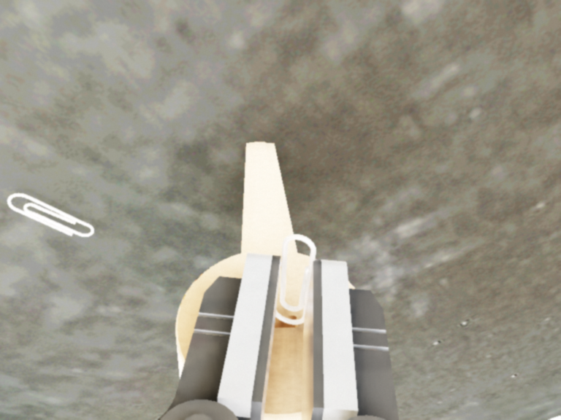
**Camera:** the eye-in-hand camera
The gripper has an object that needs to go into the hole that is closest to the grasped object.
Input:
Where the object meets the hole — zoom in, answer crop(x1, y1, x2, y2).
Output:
crop(190, 230, 330, 370)
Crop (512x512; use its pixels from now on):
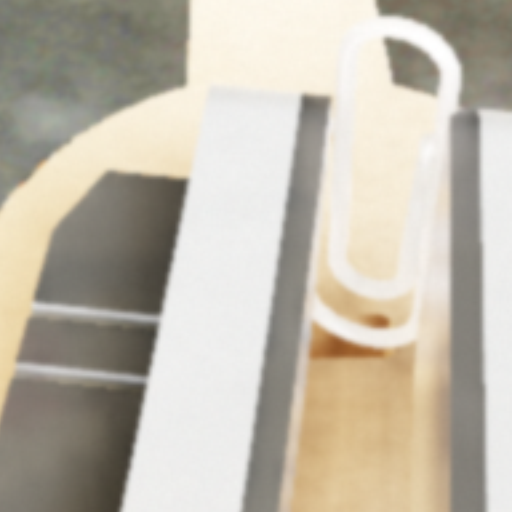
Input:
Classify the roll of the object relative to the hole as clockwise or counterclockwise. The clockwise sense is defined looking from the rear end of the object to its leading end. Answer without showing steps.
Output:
Clockwise
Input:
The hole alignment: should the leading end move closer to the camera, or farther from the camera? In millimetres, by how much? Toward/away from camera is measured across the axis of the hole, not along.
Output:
Farther, 0.3 mm
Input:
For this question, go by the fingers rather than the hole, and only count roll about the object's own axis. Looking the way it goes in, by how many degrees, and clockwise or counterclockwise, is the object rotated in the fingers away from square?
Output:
It's rotated 13° clockwise away from square.
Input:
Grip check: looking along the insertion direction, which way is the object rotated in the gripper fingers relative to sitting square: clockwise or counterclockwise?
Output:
Clockwise
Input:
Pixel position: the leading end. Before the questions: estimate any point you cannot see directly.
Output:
[358, 339]
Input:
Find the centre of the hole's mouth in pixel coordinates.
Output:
[312, 337]
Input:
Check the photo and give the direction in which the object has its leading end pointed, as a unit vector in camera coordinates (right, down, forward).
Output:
[-0.06, 0.71, 0.70]
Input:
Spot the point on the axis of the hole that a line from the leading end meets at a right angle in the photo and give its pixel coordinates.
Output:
[313, 329]
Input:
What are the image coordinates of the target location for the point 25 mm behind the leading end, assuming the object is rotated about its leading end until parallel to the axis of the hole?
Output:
[398, 71]
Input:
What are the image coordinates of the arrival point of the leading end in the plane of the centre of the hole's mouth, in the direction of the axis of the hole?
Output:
[357, 347]
